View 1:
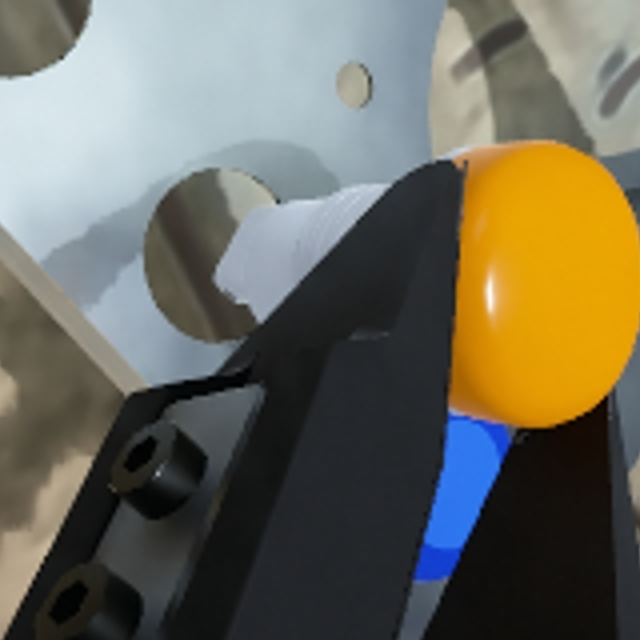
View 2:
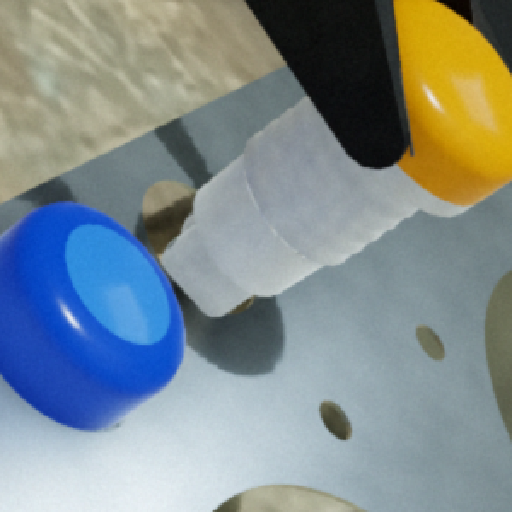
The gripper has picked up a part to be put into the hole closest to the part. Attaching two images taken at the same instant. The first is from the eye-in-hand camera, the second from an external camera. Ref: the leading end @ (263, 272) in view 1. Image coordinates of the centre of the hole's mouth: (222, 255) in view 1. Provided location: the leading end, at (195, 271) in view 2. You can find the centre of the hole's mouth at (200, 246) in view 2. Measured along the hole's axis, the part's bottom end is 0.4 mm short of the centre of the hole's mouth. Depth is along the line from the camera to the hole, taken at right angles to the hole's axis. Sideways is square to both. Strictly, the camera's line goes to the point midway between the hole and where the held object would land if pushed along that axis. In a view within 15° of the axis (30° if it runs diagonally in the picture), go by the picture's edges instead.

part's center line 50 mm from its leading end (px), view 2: (474, 73)
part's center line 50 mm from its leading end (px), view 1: (577, 285)
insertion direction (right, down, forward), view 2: [-0.65, 0.51, 0.57]

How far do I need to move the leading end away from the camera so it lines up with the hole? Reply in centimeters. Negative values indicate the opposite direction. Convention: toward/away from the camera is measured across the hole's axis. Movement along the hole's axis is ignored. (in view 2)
+0.56

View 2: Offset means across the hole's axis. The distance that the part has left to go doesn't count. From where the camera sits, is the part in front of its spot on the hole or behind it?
in front
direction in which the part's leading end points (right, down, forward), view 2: [-0.66, 0.49, 0.57]

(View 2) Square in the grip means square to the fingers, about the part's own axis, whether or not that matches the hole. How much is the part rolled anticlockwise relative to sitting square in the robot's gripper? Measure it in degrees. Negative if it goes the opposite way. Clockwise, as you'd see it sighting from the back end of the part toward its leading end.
+10
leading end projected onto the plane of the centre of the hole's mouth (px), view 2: (193, 273)
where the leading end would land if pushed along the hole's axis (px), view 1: (261, 272)

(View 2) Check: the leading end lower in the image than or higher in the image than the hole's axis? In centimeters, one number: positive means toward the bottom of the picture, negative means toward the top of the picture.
+0.24
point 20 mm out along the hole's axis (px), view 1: (320, 259)

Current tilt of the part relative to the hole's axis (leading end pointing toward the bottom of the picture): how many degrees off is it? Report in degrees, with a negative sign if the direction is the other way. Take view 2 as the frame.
-1

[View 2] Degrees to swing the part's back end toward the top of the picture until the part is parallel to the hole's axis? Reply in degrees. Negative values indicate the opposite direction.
+1
